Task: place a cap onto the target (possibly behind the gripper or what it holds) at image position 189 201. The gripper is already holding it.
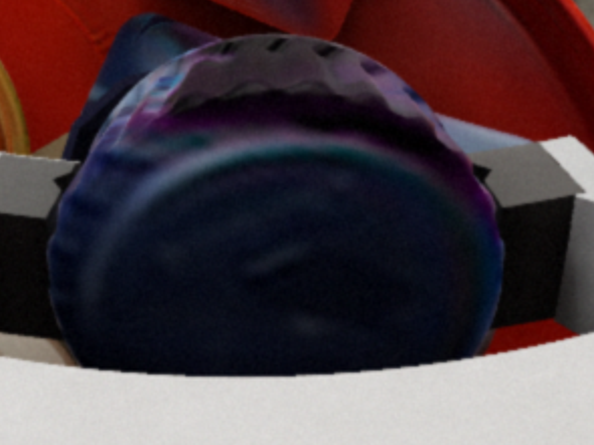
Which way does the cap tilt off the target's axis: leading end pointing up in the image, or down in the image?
Up
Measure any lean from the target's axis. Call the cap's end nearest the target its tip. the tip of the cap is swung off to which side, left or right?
left
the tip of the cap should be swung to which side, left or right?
right
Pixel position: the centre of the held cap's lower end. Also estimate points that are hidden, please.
[271, 209]
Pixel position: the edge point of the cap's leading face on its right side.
[455, 192]
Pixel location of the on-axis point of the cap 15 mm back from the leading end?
[275, 256]
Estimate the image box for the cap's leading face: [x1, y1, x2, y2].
[85, 33, 455, 357]
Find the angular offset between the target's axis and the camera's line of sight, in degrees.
15
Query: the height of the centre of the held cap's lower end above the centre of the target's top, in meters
0.0086
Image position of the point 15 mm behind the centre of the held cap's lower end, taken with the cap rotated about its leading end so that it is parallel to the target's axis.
[253, 226]
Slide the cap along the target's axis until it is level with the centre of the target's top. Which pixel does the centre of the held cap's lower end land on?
[279, 202]
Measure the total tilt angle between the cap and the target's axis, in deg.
16
